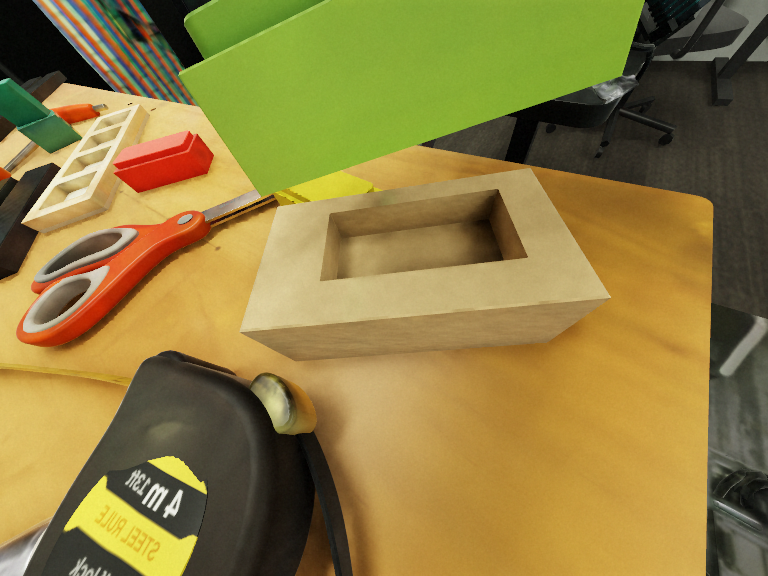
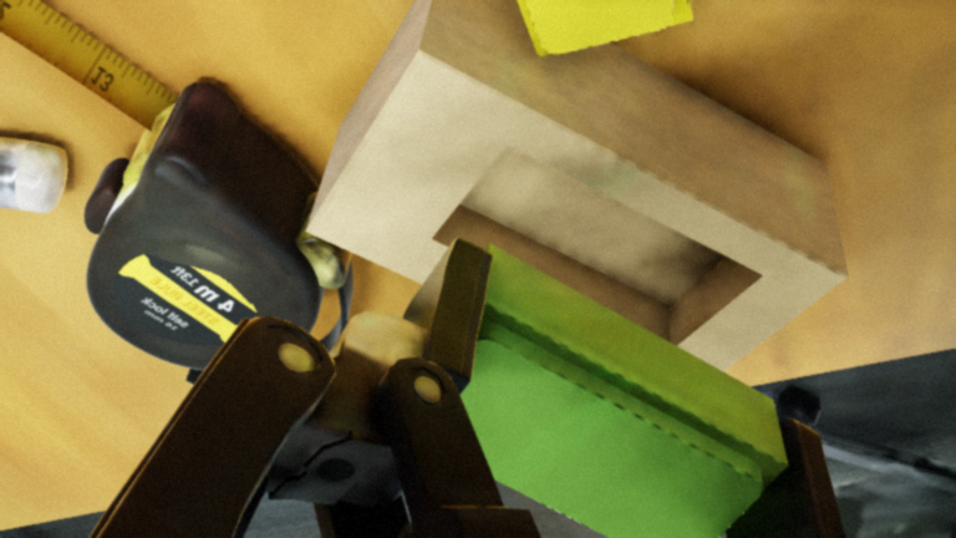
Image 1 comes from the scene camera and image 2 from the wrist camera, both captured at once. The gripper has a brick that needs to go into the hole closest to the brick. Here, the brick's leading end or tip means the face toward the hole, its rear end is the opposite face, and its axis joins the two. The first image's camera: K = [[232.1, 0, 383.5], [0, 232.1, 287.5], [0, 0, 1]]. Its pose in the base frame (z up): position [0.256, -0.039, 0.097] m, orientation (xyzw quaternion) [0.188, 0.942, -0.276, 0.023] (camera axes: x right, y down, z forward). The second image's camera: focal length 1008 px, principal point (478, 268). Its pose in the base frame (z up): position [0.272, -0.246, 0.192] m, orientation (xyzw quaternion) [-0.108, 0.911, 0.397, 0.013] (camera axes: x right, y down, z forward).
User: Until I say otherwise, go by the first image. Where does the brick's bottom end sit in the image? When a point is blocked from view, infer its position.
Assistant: (408, 127)
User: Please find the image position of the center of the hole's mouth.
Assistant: (414, 232)
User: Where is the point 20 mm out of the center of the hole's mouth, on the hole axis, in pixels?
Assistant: (411, 180)
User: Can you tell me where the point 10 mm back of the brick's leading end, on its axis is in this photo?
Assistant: (397, 69)
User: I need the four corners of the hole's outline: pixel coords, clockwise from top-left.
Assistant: (328, 213), (497, 188), (529, 257), (320, 281)
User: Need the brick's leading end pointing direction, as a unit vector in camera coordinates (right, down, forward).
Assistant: [0.28, 0.68, 0.67]
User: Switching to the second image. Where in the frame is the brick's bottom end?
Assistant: (589, 379)
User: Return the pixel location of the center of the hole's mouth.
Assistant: (596, 257)
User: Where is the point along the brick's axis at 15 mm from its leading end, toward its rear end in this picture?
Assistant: (588, 428)
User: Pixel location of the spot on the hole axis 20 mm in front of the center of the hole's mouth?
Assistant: (593, 327)
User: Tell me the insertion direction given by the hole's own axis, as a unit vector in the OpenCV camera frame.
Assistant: [0.11, -0.72, 0.68]
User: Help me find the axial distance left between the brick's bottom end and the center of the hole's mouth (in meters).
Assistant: 0.033
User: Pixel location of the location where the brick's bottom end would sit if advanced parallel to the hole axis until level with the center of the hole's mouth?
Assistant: (594, 257)
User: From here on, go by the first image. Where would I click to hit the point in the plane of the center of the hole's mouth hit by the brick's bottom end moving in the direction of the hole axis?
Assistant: (413, 233)
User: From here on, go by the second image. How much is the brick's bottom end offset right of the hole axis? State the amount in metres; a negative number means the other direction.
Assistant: 0.000
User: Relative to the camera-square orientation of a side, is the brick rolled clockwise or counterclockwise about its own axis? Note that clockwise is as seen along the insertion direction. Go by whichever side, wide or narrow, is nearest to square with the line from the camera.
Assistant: Clockwise
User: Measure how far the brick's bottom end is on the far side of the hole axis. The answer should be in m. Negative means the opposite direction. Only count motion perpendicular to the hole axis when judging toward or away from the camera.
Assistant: 0.000
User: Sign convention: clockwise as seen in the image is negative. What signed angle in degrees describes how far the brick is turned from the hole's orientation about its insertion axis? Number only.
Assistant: 1.5
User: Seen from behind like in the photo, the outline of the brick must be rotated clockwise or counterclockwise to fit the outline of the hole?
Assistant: clockwise
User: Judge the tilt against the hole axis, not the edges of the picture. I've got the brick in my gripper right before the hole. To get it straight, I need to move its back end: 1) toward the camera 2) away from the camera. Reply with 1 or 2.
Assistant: 2
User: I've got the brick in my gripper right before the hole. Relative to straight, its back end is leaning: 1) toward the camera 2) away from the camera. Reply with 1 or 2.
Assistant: 1
